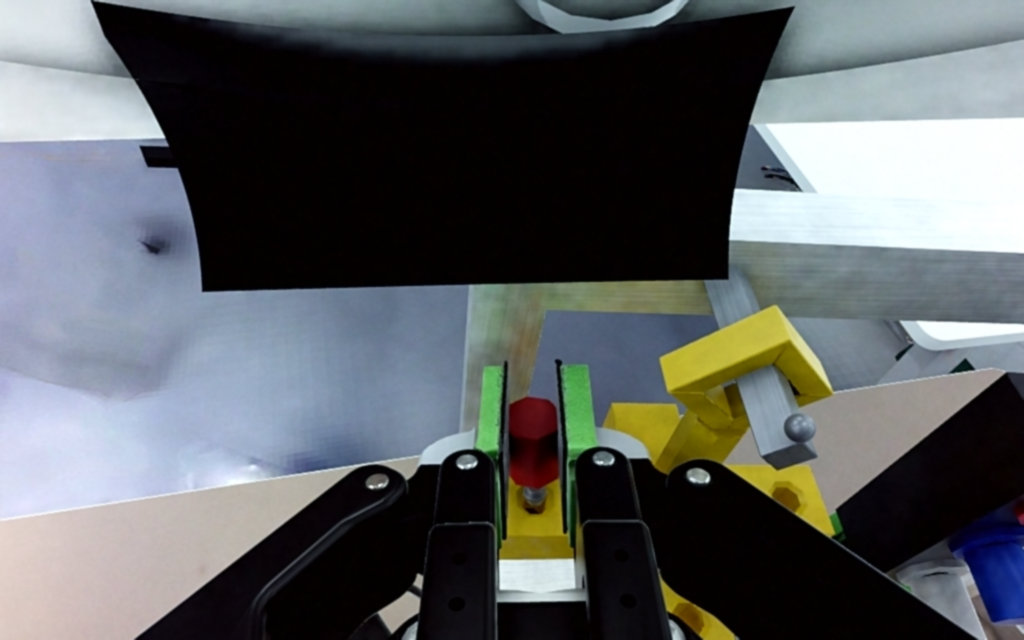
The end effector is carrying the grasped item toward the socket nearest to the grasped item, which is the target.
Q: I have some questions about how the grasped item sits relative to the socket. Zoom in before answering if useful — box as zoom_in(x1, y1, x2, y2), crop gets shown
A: zoom_in(480, 420, 620, 560)
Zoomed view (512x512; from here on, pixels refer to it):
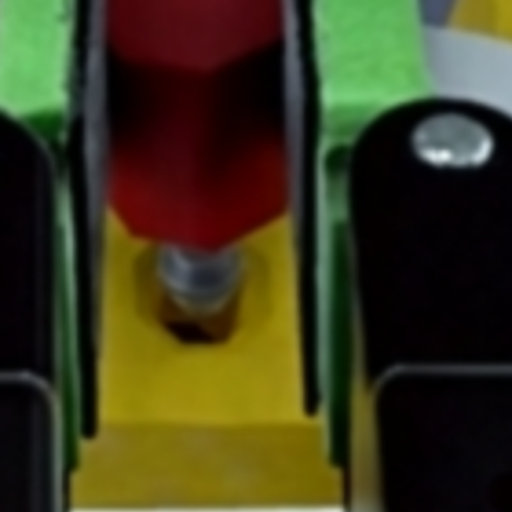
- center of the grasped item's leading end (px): (201, 299)
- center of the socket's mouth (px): (202, 287)
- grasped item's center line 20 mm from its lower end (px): (195, 145)
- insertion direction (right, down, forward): [-0.10, 0.64, 0.76]
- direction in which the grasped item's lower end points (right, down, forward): [0.05, 0.79, 0.61]
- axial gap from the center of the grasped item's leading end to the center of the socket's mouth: 2.0 mm
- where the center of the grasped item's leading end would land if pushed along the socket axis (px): (198, 309)

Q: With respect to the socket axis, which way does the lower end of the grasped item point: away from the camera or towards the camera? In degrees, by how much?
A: 10° towards

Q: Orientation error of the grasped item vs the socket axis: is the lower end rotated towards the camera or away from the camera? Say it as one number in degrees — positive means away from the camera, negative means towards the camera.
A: -10

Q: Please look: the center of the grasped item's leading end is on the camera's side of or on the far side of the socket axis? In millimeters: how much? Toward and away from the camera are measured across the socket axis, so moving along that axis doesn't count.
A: 2.1 mm to the camera's side

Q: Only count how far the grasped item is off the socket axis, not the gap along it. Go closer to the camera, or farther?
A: Farther.

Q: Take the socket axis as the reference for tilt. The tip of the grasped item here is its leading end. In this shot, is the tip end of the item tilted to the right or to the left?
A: It's tilted to the right.

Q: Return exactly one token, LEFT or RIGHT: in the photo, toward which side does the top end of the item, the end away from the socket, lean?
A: LEFT
